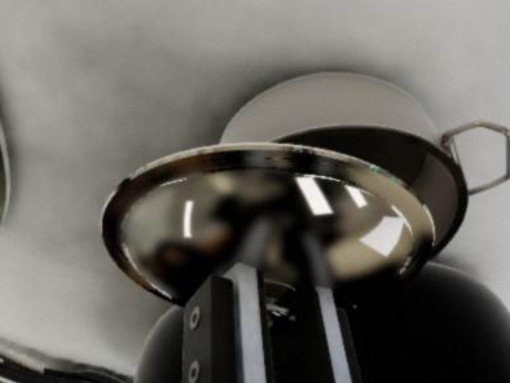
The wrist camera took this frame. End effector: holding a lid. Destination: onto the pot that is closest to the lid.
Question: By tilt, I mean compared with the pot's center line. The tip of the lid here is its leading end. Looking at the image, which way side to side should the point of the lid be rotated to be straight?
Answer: Left
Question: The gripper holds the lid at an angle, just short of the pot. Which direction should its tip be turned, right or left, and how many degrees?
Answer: Left, 2 degrees
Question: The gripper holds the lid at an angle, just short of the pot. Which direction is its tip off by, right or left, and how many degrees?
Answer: Right, 2 degrees
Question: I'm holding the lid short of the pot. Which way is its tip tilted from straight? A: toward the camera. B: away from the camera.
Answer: A
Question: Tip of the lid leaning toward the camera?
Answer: Yes
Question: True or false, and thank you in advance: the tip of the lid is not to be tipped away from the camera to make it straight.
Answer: False
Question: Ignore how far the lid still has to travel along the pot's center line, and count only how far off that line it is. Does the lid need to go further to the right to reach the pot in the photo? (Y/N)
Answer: Y
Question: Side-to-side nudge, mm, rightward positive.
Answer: 22.6 mm
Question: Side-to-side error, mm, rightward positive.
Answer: -22.6 mm
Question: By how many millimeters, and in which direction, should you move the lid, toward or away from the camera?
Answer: 12.8 mm away from the camera
